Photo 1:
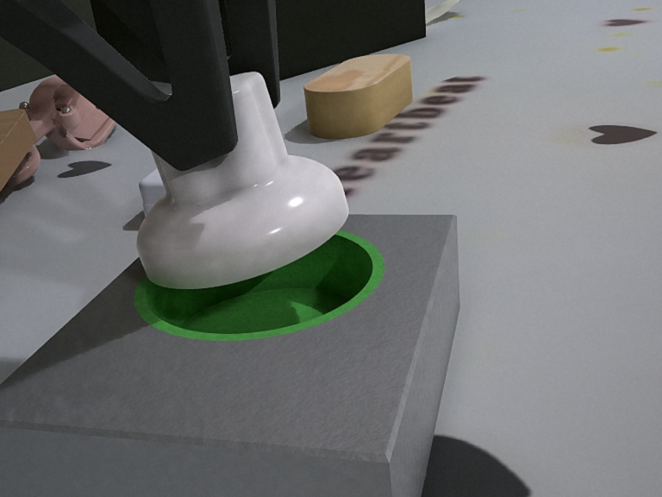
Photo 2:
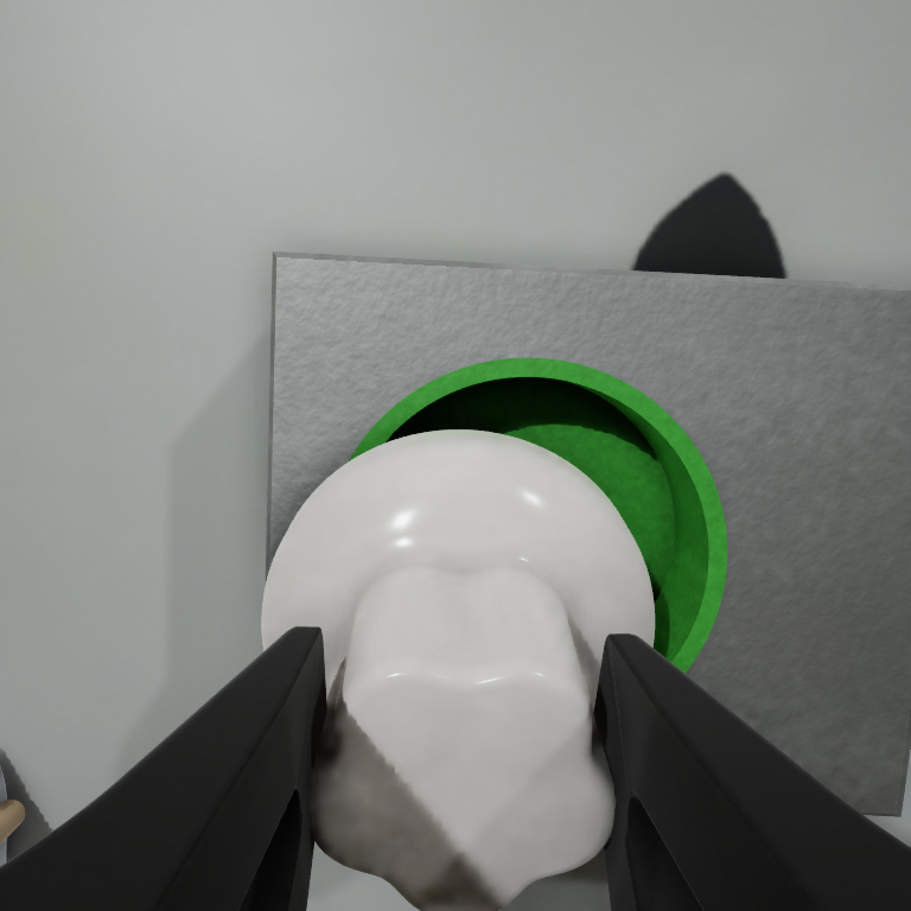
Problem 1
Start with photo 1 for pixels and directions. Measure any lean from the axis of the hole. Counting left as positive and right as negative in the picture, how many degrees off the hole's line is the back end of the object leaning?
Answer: 9°
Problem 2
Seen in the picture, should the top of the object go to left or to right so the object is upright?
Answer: right
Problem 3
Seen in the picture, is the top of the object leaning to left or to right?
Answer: left
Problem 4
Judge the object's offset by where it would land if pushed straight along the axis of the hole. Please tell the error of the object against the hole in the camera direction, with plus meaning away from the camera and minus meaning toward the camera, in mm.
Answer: +10.6 mm
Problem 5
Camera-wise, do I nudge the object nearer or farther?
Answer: nearer
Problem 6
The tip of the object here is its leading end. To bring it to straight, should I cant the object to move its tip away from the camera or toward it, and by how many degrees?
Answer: Tip away from the camera, 3°
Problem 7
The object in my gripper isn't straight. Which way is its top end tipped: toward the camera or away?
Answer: Away from the camera.
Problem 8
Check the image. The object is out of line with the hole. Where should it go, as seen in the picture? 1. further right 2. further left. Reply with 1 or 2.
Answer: 1
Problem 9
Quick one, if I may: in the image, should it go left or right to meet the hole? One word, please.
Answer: right
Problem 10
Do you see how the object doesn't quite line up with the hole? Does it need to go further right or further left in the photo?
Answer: It needs to go further right.
